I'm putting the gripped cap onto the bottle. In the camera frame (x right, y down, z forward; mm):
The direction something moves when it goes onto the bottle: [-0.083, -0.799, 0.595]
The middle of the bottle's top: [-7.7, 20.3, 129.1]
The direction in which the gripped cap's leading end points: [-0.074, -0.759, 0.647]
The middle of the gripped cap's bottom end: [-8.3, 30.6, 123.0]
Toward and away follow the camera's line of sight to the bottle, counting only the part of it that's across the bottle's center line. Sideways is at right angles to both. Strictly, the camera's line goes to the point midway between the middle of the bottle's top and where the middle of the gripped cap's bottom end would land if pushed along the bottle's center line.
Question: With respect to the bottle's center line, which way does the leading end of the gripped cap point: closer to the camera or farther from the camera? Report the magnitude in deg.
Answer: 4° farther
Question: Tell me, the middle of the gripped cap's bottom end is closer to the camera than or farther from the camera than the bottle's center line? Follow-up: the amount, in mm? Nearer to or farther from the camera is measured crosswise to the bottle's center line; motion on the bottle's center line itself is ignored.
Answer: 1 mm farther
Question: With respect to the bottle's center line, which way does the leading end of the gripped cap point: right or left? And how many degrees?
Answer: 1° right
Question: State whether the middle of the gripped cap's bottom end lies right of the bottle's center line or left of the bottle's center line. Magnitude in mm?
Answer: 2 mm left
